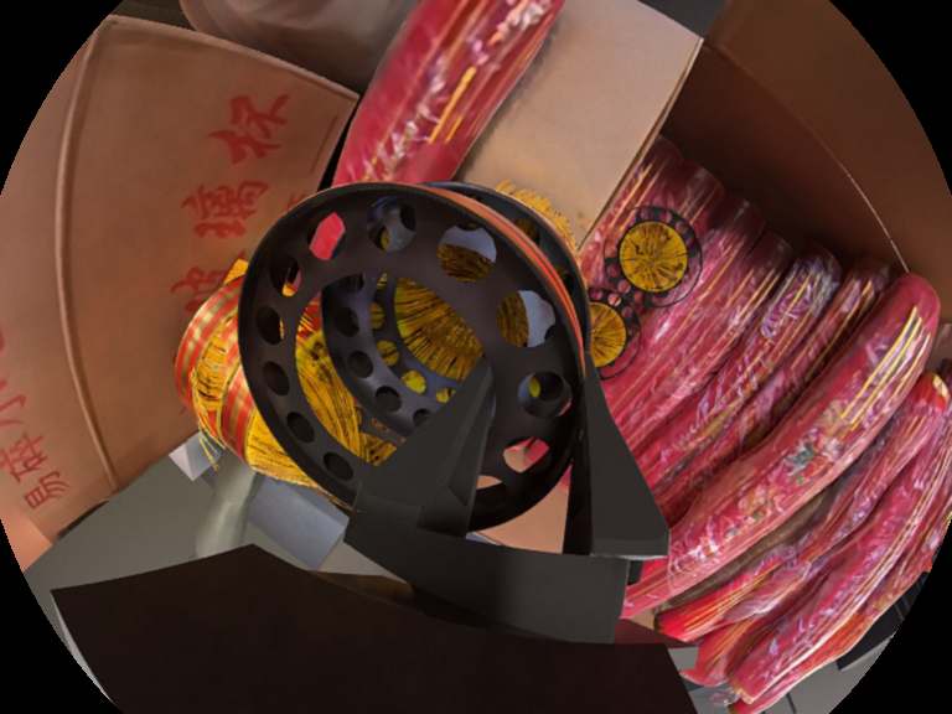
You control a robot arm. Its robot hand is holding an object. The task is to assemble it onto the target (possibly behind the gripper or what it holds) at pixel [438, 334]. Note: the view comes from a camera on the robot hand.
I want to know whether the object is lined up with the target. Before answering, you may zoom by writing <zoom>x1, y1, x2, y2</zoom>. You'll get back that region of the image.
<zoom>190, 90, 680, 580</zoom>
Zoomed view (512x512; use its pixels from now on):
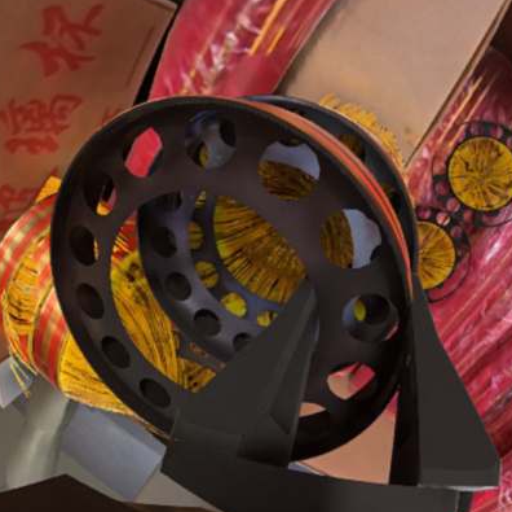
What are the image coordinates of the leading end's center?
(223,288)
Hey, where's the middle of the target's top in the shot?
(259,255)
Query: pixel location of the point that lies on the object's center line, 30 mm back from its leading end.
(192,319)
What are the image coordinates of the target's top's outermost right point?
(418,269)
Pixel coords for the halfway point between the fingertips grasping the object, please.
(363,280)
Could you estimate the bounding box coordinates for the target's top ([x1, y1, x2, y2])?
[135, 95, 418, 381]
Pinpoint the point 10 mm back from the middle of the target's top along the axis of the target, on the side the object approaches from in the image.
(252,261)
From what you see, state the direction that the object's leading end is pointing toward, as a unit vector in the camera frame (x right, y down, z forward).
[0.24, -0.39, 0.89]
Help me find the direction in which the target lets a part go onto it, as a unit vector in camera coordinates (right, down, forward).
[0.24, -0.37, 0.89]
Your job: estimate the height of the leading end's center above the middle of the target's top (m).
0.0339 m
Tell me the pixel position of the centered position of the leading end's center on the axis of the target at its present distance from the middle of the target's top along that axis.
(234,279)
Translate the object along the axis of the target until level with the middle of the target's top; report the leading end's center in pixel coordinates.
(250,263)
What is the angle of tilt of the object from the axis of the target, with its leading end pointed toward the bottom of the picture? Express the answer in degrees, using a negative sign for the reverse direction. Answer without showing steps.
-1.0
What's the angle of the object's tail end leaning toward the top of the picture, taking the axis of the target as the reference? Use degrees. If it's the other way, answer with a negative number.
-1.0
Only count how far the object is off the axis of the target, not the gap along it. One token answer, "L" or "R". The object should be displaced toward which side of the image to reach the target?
R
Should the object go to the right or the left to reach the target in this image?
The right
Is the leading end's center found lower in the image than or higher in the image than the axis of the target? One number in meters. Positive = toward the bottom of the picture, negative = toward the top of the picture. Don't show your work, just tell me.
0.0050
